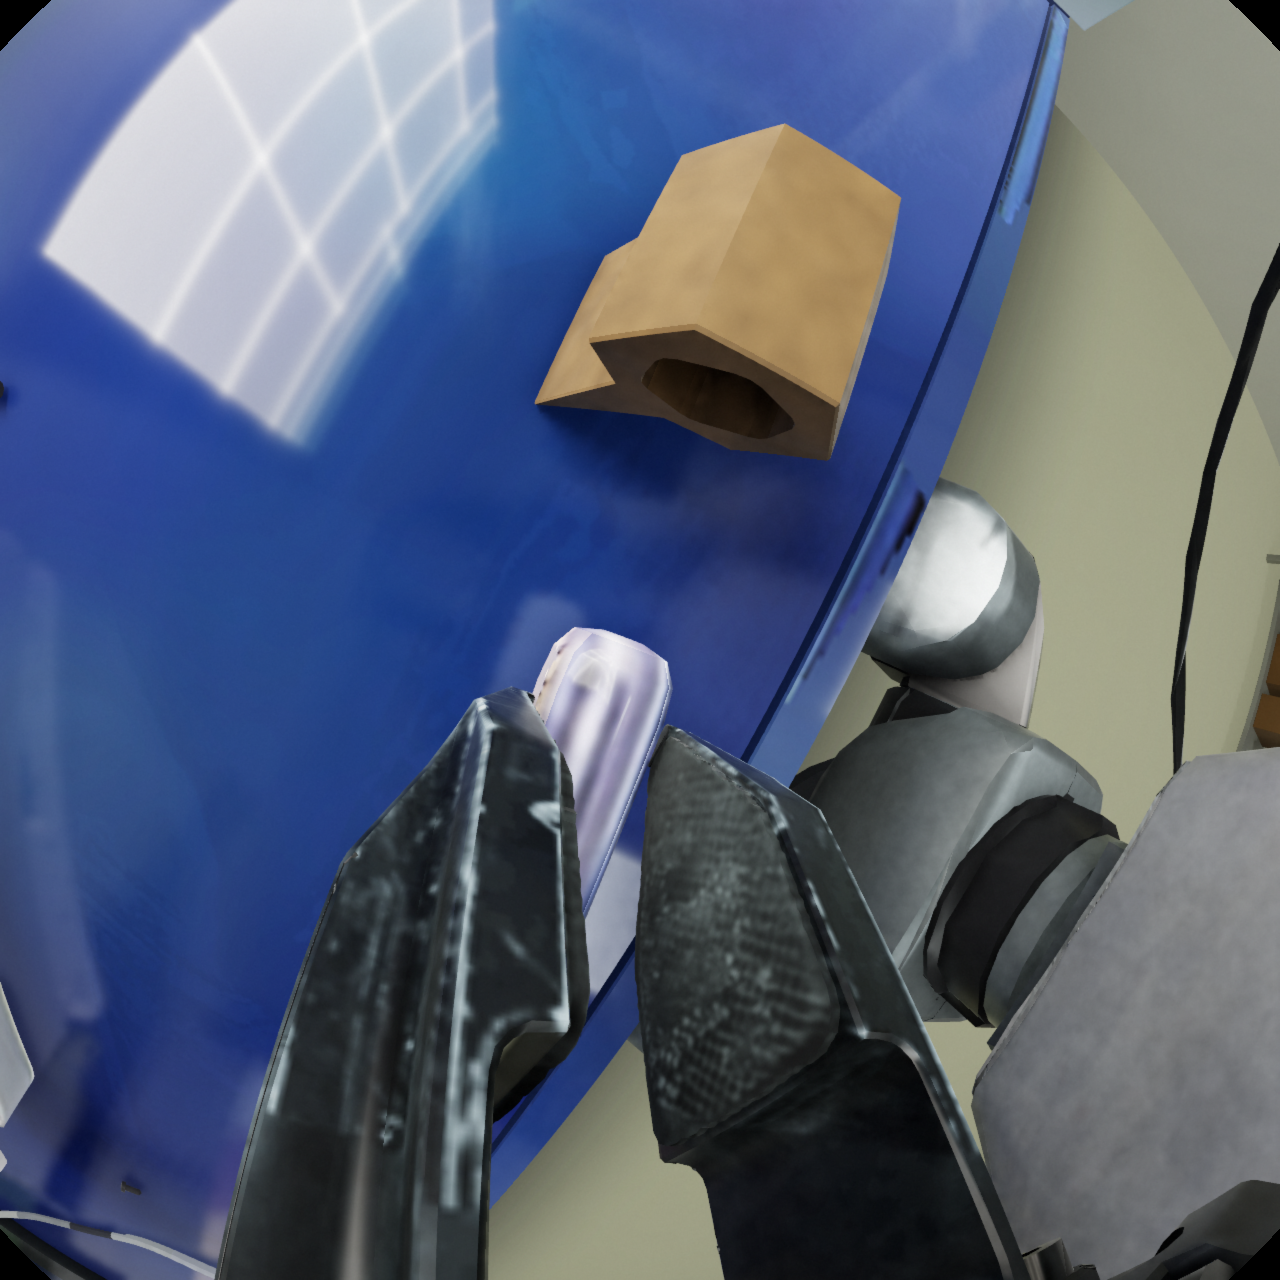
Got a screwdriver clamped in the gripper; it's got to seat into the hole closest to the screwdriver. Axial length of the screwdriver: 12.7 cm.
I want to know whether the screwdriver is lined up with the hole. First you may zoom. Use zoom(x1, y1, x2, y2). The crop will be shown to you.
zoom(360, 280, 910, 830)
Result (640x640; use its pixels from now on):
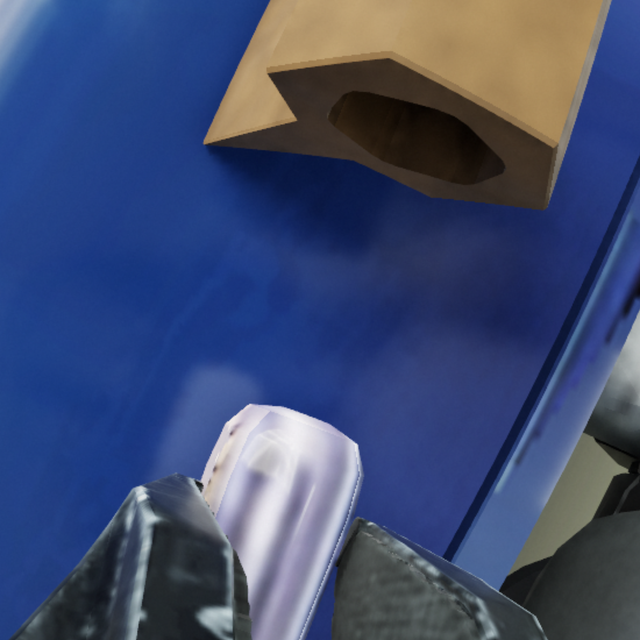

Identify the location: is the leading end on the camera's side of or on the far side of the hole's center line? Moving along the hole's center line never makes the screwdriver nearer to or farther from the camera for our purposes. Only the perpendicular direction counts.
far side

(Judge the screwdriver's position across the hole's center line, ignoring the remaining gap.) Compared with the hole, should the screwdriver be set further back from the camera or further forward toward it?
Further forward
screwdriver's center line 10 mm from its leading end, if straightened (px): (275, 497)
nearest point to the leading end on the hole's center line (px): (307, 417)

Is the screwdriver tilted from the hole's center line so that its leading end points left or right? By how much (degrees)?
0 deg

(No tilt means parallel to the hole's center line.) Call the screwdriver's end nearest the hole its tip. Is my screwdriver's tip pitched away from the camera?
Yes.

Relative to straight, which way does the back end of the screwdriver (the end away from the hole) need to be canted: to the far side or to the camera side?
Far side
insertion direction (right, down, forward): [0.36, -0.93, -0.04]
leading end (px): (306, 416)
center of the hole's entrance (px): (414, 141)
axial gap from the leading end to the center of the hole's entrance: 34 mm
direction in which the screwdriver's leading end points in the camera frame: [0.35, -0.94, 0.03]
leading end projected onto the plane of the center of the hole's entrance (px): (410, 148)
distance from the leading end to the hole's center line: 3 mm
